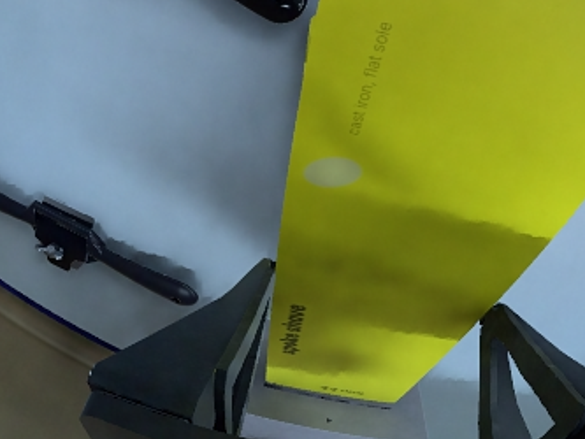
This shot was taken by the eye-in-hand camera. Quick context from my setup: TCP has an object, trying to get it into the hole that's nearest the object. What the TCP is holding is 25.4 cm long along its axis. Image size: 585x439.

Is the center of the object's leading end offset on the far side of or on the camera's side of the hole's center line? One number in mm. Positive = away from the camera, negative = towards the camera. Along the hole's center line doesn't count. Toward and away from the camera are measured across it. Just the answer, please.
0.5
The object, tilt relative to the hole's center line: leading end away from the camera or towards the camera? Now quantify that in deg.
Away, 24°
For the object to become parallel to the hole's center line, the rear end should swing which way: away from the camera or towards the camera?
Away
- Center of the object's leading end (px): (330, 393)
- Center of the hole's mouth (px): (329, 398)
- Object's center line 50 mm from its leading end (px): (345, 368)
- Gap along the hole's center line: 3.7 mm
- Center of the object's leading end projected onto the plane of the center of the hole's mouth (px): (329, 397)
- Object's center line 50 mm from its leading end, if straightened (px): (354, 335)
